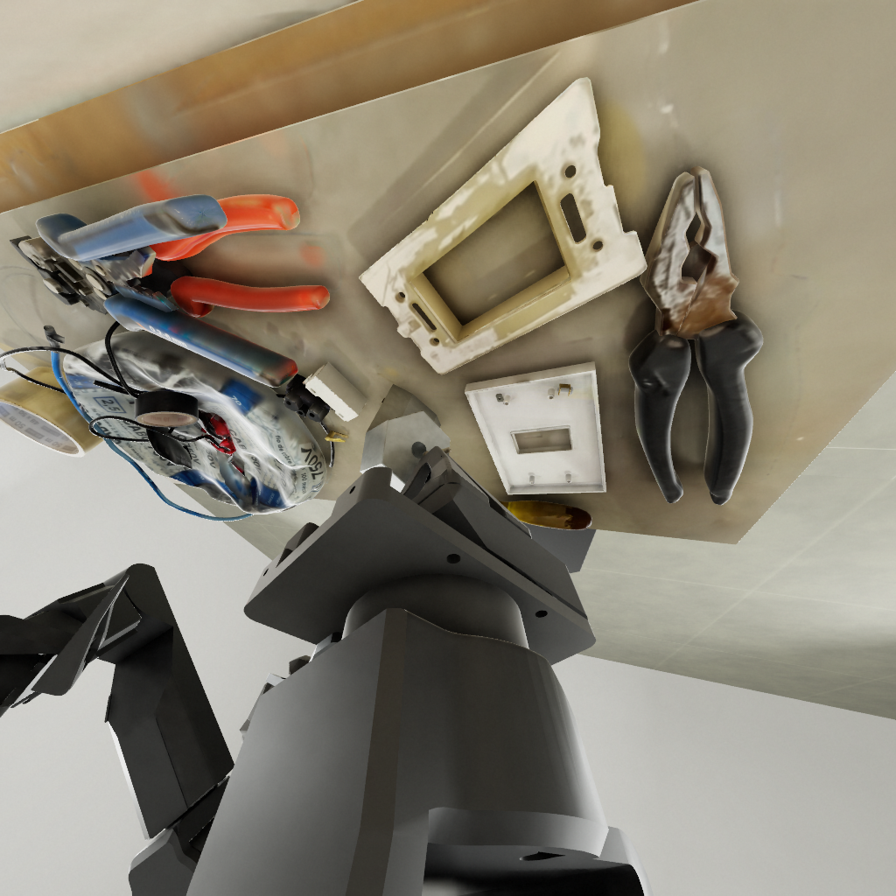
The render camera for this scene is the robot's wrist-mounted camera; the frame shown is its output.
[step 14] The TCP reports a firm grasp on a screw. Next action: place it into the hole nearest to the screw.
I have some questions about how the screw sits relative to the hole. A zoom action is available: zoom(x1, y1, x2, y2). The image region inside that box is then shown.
zoom(380, 410, 480, 510)
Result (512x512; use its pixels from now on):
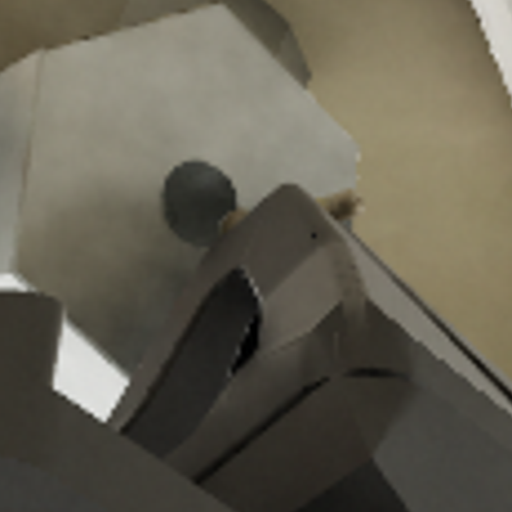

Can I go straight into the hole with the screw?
Not yet. Move the screw 5 mm up in the image and 2 mm closer to the camera. Then guide it straight in.
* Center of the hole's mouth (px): x=200, y=203
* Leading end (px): x=236, y=237
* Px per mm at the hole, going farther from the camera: 7.0
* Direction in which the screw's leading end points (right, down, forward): [-0.59, 0.18, 0.79]
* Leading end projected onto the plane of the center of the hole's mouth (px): x=229, y=239
